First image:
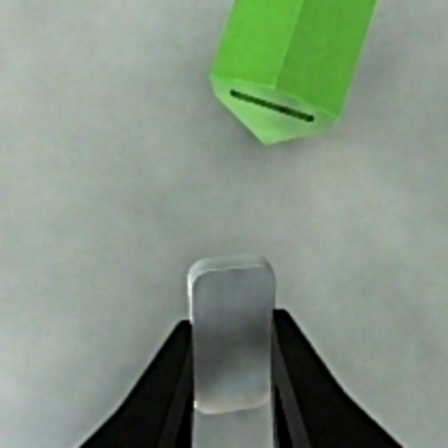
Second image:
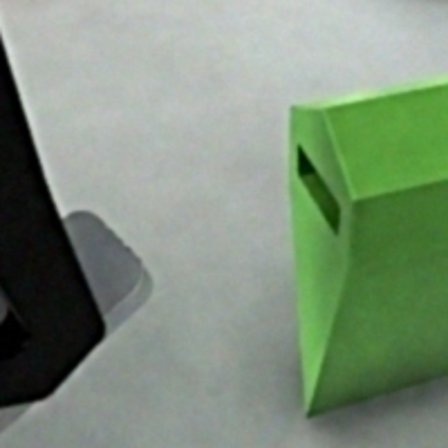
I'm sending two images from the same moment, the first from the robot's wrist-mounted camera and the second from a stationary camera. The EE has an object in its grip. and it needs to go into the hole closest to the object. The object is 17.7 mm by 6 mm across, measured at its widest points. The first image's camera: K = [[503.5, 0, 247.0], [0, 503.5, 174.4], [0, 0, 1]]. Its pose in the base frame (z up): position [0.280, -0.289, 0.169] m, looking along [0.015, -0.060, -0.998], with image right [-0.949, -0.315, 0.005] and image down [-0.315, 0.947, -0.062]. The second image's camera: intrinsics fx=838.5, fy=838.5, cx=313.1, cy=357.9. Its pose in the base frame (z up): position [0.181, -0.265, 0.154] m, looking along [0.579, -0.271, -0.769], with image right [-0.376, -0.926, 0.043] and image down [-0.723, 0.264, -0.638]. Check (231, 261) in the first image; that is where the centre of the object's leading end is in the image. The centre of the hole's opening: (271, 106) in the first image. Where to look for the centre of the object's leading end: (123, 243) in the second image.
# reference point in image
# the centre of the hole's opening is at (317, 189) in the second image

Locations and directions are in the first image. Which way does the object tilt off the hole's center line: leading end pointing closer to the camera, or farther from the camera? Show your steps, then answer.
If it were straight, the object would be seen about 96° from end-on
It's seen about 119° from end-on
Its tail end leans 119 - 96 = 23° farther from the camera, so its leading end points closer to the camera
Final answer: closer
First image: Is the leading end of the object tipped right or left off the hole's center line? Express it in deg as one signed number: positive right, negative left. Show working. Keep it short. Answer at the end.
Leading end at (231, 261)
30 mm back along its center line: (232, 380)
If it were straight, that would be at (184, 404)
The difference has a component of 40.7 px right
At about 4.72 px/mm, that's 40.7 / 4.72 = 8.6 mm
Its tail end leans asin(8.6 / 30) = 17° that way, so its leading end points left
Final answer: -17
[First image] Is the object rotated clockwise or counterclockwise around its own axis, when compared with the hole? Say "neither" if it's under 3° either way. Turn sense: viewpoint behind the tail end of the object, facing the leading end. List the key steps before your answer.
Across its leading end, its midline runs from (193, 264) to (269, 257)
Matched to the hole, that would run from (193, 259) to (270, 262)
So it's rolled about 16° clockwise
Final answer: clockwise
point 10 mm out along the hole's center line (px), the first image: (256, 151)
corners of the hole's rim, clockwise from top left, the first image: (229, 88), (315, 116), (311, 122), (230, 96)
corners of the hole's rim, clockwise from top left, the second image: (297, 141), (340, 207), (338, 239), (296, 173)
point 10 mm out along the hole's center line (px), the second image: (260, 202)
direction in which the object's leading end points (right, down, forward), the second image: [0.72, -0.68, 0.11]
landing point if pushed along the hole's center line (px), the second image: (322, 197)
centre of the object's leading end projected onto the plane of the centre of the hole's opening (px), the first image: (281, 109)
